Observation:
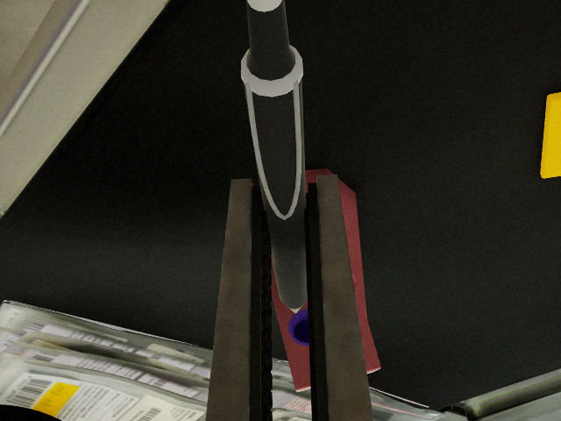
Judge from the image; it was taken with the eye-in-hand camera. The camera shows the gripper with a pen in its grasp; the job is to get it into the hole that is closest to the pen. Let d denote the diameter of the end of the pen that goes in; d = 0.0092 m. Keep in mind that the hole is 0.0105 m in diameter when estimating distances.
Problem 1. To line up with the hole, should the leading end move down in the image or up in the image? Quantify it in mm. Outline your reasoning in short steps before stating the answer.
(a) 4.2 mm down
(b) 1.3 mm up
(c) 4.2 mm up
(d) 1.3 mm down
Leading end at (295,312), hole at (306,327)
Gap along the axis ≈ 7.6 mm
Pushed straight in, it lands at (296,315)
Its miss has a component of 12.3 px up in the image
Scale that way ≈ 2.93 px/mm
Offset = 12.3 / 2.93 = 4.2 mm
So: a
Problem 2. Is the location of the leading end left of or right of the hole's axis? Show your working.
Leading end at (295,312), hole at (306,327)
Gap along the axis ≈ 7.6 mm
Pushed straight in, it lands at (296,315)
Its miss has a component of 10.2 px left
Scale that way ≈ 2.91 px/mm
Offset = 10.2 / 2.91 = 3.5 mm
So: Left
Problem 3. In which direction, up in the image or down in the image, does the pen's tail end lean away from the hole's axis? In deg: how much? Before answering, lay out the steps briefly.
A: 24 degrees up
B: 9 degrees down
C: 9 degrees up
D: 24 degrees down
Leading end at (295,312)
50 mm back along its center line: (290,257)
If it were straight, that would be at (291,286)
The difference has a component of 29.3 px up in the image
At about 3.79 px/mm, that's 29.3 / 3.79 = 7.7 mm
Its tail end leans asin(7.7 / 50) = 9° that way, so its leading end points down in the image
So: C
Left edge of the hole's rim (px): (291,327)
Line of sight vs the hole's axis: 6 degrees
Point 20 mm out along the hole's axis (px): (306,320)
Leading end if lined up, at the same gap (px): (306,324)
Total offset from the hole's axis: 5.5 mm
